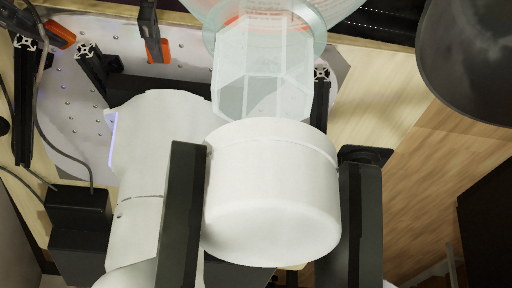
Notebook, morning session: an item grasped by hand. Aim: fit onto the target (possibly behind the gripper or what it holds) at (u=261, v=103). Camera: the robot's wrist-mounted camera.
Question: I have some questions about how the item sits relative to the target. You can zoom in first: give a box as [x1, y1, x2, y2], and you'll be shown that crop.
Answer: [160, 28, 420, 288]
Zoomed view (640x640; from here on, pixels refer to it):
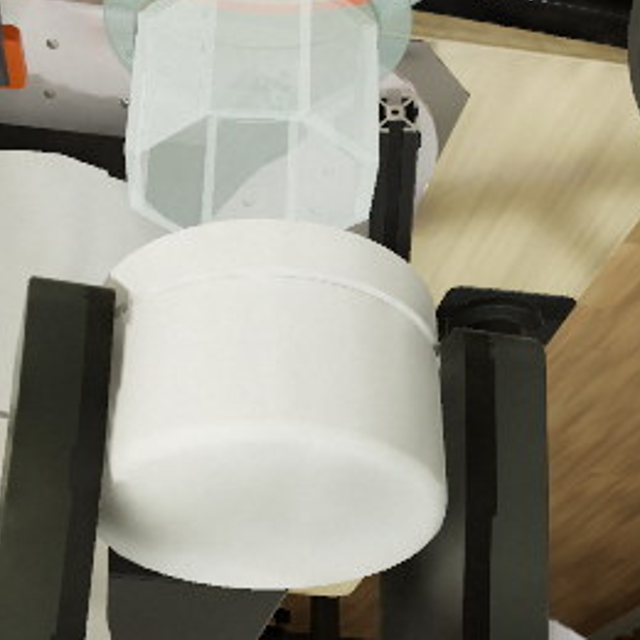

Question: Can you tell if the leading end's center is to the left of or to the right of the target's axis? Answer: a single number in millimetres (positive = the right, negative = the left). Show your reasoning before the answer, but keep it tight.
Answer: Leading end at (264, 320), target at (250, 185)
Gap along the axis ≈ 14.9 mm
Pushed straight on, it lands at (269, 186)
Its miss has a component of 18.3 px to the right
Scale that way ≈ 10.26 px/mm
Offset = 18.3 / 10.26 = 1.8 mm
=> 1.8

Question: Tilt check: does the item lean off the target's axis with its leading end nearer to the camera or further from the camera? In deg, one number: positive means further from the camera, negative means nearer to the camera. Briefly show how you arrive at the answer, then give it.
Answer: If it were straight, the item would be seen about 61° from end-on
It's seen about 56° from end-on
Its back end leans 61 - 56 = 5° nearer to the camera, so its leading end points further from the camera
=> 5
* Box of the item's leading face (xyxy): [96, 214, 435, 406]
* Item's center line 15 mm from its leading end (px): (261, 466)
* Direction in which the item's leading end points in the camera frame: [0.03, -0.81, 0.58]
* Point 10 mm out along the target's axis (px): (247, 273)
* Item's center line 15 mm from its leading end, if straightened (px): (259, 473)
